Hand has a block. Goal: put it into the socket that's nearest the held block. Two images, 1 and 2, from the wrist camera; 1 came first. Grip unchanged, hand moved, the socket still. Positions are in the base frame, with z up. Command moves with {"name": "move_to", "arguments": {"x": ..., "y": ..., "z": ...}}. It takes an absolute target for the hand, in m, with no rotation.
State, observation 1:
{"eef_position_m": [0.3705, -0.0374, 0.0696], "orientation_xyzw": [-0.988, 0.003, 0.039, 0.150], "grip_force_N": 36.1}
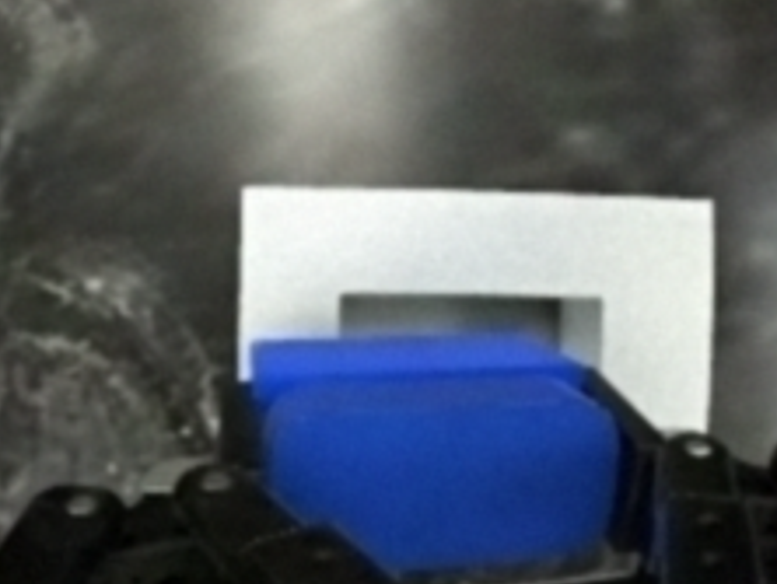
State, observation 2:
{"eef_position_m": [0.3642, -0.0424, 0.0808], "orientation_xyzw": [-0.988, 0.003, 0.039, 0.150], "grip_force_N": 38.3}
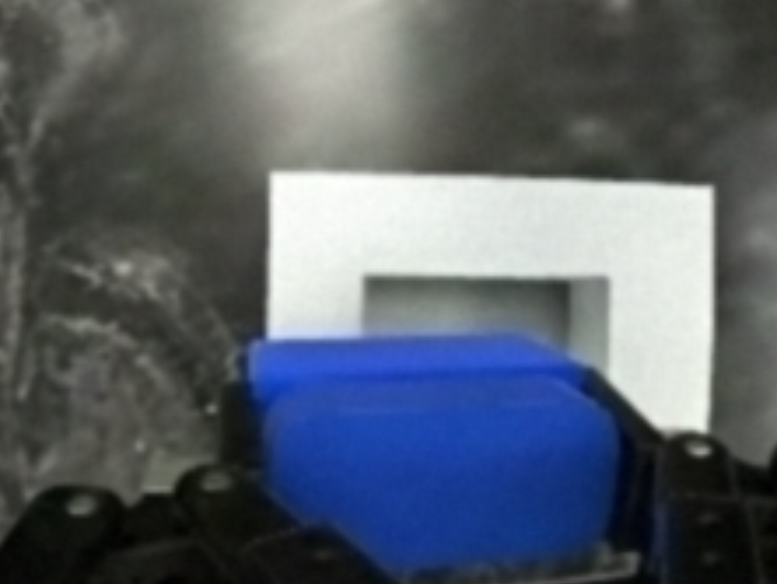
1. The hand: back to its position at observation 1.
{"name": "move_to", "arguments": {"x": 0.3705, "y": -0.0374, "z": 0.0696}}

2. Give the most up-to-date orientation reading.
[-0.988, 0.003, 0.039, 0.150]
